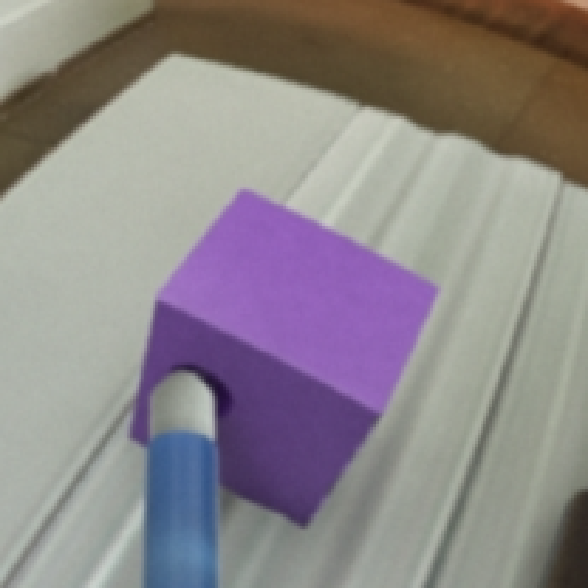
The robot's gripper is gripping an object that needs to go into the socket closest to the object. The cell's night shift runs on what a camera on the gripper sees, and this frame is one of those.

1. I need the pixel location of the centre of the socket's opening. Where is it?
(199, 391)
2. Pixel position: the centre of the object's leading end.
(182, 381)
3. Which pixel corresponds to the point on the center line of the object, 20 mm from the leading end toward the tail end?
(181, 500)
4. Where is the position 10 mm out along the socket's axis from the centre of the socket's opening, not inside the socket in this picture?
(172, 432)
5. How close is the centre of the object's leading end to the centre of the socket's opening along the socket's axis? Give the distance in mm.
12.5 mm
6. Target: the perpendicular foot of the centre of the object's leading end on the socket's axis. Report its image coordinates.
(165, 442)
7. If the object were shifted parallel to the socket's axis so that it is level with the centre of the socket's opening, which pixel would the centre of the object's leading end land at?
(218, 328)
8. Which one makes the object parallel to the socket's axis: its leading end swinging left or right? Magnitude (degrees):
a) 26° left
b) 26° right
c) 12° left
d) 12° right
b
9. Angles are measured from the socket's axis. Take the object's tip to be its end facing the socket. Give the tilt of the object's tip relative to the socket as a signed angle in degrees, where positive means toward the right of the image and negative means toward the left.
-26°
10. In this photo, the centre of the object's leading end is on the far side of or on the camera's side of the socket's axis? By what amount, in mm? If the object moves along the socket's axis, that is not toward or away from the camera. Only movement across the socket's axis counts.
16.8 mm to the camera's side
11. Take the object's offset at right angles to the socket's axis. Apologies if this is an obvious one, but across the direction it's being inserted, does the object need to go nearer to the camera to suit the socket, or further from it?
further
